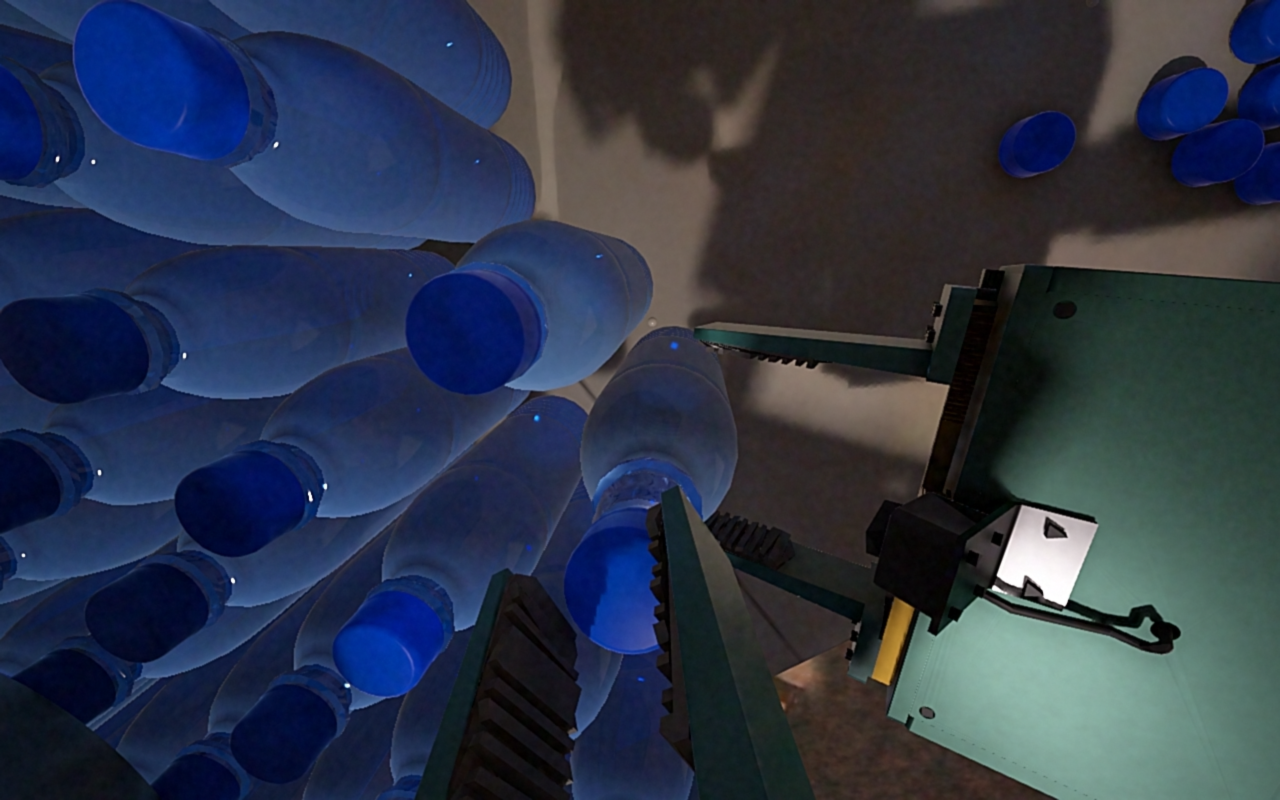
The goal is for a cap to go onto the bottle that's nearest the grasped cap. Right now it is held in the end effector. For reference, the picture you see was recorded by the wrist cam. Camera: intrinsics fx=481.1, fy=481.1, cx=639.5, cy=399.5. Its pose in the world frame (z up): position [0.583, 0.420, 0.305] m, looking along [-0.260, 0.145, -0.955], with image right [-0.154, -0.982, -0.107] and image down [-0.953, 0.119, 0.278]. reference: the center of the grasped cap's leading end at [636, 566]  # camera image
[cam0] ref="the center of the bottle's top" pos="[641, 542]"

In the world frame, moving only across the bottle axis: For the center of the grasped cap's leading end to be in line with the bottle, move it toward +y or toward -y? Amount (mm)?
-y, 0.9 mm
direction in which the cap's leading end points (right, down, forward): [0.18, -0.09, 0.98]
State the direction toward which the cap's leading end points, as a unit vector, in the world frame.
[-0.19, -0.05, -0.98]
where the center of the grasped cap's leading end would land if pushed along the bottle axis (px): [639, 552]
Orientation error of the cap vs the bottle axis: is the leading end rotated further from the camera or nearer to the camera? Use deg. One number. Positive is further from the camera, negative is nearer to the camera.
9.9
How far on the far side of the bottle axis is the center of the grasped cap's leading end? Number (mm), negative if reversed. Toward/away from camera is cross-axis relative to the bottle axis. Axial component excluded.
3.0
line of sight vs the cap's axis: 26.6°
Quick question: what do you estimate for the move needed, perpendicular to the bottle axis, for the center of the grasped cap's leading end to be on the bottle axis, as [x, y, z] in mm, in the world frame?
[2.8, -0.9, 0.0]
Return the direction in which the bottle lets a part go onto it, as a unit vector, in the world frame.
[0.00, 0.00, -1.00]
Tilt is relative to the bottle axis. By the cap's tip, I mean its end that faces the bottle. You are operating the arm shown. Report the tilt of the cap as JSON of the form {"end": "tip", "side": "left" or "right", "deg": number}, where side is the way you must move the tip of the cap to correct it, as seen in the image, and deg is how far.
{"end": "tip", "side": "left", "deg": 5.9}
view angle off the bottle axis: 33.2°
